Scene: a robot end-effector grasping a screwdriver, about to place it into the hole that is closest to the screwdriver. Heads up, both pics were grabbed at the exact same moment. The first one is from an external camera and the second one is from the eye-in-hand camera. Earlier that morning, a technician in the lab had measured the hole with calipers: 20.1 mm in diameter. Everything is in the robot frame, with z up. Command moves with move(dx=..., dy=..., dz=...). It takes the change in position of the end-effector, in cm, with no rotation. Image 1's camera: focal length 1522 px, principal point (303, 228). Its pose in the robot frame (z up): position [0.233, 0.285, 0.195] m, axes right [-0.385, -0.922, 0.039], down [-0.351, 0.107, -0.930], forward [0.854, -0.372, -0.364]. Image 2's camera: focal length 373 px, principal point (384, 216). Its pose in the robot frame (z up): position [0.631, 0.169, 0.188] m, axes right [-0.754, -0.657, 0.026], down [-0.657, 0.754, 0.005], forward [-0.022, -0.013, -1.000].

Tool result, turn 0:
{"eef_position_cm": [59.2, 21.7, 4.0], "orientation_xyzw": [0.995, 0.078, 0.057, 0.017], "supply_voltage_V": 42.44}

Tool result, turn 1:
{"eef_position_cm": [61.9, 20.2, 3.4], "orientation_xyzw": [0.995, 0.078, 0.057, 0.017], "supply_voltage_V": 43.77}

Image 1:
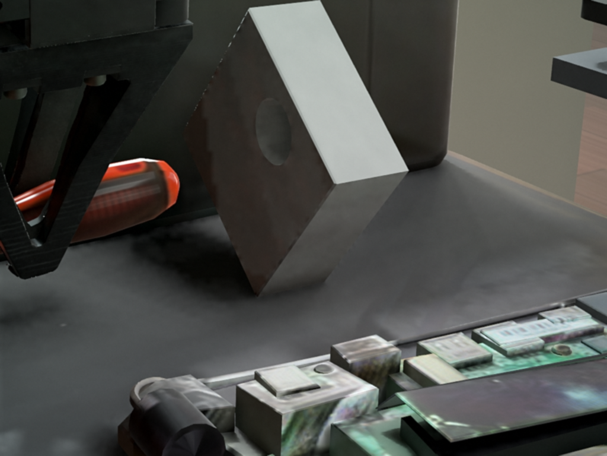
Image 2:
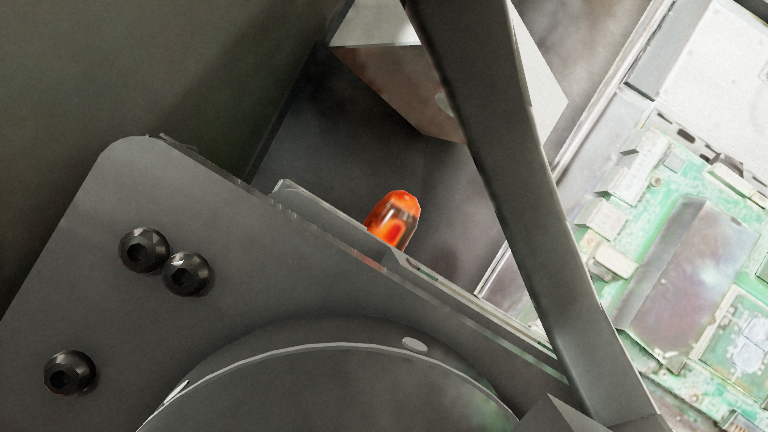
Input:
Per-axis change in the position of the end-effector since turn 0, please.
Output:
[2.7, -1.5, -0.6]
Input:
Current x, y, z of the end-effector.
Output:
[61.9, 20.2, 3.4]
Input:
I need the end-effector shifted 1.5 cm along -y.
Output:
move(dx=0.0, dy=-1.5, dz=0.0)
